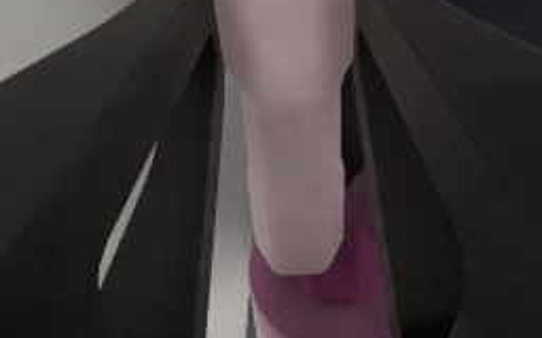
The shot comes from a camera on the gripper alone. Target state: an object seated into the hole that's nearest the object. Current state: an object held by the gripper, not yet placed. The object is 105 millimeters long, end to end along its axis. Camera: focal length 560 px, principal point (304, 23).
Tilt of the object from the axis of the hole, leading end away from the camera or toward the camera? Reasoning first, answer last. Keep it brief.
If it were straight, the object would be seen about 33° from end-on
It's seen about 35° from end-on
Its tail end leans 35 - 33 = 2° away from the camera, so its leading end points toward the camera
Answer: Toward
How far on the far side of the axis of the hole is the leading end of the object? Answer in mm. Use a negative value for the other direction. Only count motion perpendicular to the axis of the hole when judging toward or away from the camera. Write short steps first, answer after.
Leading end at (299, 240), hole at (337, 260)
Gap along the axis ≈ 3.7 mm
Pushed straight in, it lands at (300, 250)
Its miss has a component of 10.3 px away from the camera
Scale that way ≈ 4.14 px/mm
Offset = 10.3 / 4.14 = 2.5 mm
Answer: 2.5
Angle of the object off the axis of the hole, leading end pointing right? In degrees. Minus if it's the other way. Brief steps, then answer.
Leading end at (299, 240)
50 mm back along its center line: (288, 59)
If it were straight, that would be at (290, 65)
The difference has a component of 1.8 px left
At about 5.93 px/mm, that's 1.8 / 5.93 = 0.3 mm
Its tail end leans asin(0.3 / 50) = 0° that way
Answer: 0
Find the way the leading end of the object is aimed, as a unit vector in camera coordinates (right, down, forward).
[0.03, 0.83, 0.55]
